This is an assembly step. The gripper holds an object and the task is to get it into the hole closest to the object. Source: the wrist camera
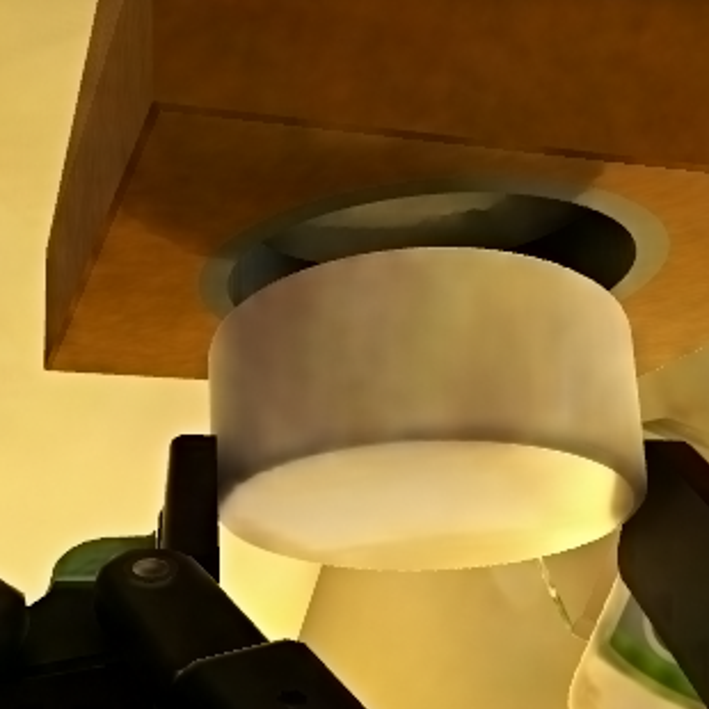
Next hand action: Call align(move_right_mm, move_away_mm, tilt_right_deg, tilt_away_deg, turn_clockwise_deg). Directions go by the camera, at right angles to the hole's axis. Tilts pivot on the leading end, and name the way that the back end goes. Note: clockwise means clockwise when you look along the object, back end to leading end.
align(2.7, 12.1, 0, 8, 0)
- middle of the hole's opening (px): (424, 281)
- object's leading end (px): (412, 349)
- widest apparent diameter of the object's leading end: 419 px
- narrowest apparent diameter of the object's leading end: 184 px
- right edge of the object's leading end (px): (626, 333)
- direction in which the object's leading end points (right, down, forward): [0.02, -0.92, 0.39]
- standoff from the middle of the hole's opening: 15.5 mm
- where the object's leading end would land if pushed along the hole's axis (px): (405, 254)
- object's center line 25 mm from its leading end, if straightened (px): (423, 512)
